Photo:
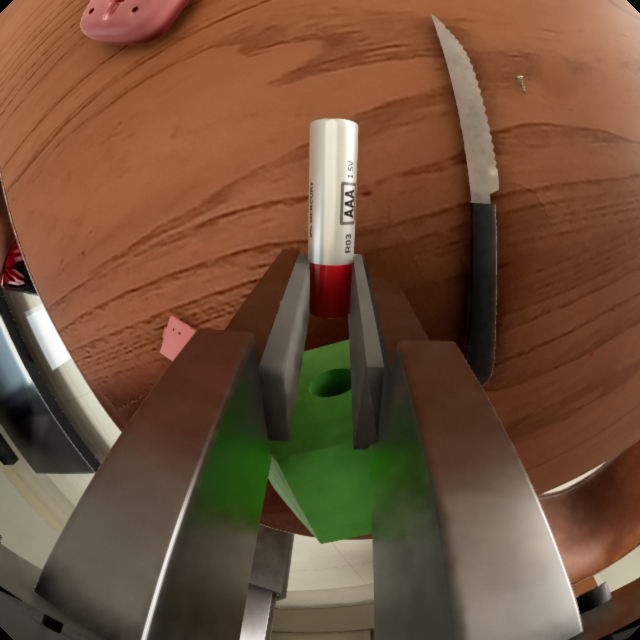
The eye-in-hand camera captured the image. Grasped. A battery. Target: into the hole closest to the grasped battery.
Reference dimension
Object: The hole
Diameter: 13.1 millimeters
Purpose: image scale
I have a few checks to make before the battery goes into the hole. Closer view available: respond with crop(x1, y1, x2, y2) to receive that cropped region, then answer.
crop(160, 120, 450, 410)
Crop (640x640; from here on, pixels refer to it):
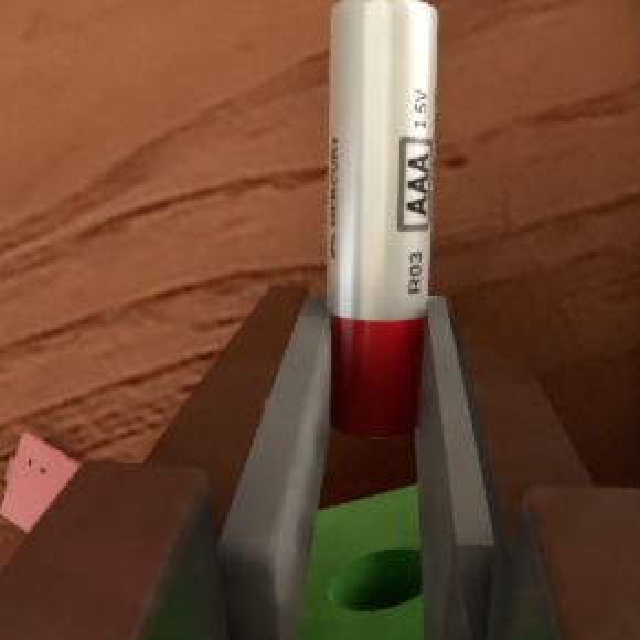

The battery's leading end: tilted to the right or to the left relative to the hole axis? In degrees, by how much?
Left, 15 degrees

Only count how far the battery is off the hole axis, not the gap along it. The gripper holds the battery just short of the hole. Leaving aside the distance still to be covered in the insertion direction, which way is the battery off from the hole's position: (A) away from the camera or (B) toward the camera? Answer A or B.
A

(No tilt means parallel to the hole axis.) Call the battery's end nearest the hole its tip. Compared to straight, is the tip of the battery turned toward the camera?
No

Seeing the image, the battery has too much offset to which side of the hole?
The right

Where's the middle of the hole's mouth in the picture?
(382, 577)

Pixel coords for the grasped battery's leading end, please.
(372, 430)

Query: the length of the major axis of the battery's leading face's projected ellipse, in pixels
93 px

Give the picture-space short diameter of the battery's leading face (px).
36 px

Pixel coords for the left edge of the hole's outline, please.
(327, 592)

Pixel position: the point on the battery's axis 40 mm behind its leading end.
(383, 48)

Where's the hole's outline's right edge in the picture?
(437, 563)

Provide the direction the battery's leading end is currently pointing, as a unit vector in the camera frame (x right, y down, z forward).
[-0.02, 0.92, 0.40]

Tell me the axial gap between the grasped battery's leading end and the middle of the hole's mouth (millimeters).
16.9 mm

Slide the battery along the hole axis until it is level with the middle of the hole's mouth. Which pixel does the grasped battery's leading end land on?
(406, 562)

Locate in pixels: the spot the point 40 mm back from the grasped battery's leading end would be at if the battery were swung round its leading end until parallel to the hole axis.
(275, 67)

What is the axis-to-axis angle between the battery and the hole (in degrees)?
16 degrees
